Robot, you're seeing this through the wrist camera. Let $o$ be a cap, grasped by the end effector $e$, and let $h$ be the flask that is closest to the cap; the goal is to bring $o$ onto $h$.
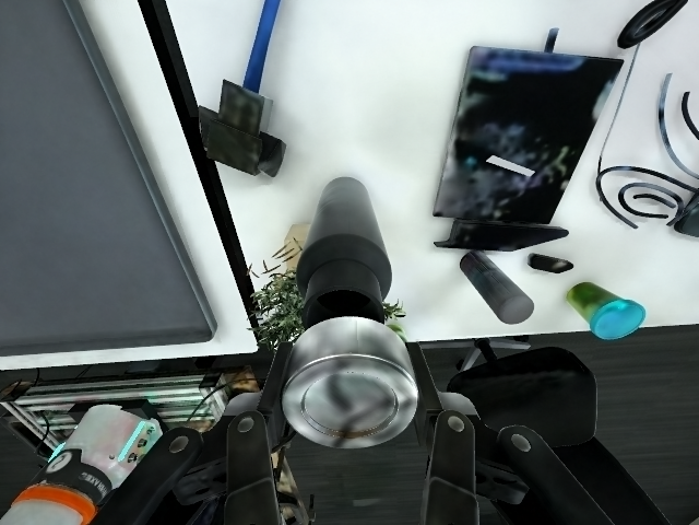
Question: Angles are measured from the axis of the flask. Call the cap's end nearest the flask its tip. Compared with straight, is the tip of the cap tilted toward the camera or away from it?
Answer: The tip is tilted 3° away from the camera.

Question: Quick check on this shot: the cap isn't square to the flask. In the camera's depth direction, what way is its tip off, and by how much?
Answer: Away from the camera, 3°

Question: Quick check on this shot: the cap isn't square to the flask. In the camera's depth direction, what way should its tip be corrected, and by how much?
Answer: Toward the camera, 3°

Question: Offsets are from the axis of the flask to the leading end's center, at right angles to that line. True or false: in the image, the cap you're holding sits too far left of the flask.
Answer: False

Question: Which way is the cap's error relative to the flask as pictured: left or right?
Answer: Right
